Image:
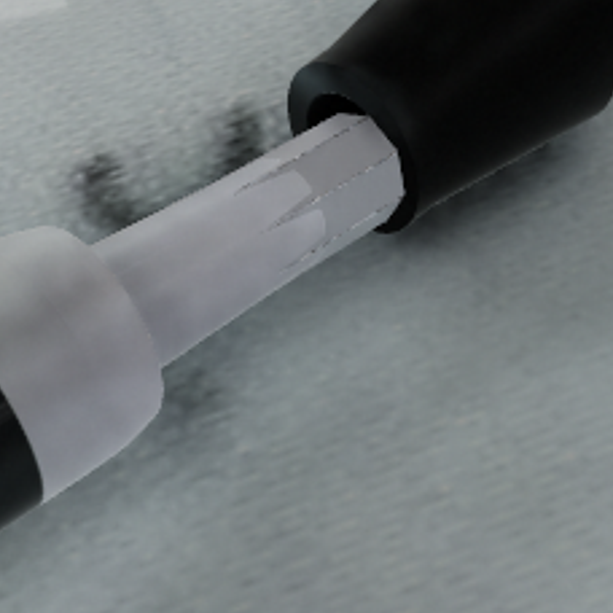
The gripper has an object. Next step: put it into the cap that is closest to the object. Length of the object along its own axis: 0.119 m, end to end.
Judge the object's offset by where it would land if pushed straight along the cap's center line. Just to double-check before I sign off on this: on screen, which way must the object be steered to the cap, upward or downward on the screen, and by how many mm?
Upward, 1.6 mm

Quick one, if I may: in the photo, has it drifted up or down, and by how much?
Down, 1.6 mm

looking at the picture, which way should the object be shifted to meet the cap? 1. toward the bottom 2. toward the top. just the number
2

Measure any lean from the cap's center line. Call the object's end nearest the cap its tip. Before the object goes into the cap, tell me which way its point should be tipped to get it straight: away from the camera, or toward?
Toward

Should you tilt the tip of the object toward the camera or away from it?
toward

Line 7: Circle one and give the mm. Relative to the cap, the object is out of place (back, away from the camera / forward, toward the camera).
Forward, toward the camera, 2.5 mm

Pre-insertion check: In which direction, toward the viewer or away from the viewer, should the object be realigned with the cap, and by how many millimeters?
Away from the viewer, 2.5 mm

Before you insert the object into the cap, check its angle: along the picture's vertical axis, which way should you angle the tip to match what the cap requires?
Up

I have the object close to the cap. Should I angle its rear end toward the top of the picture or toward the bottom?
Bottom

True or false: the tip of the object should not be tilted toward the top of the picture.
False
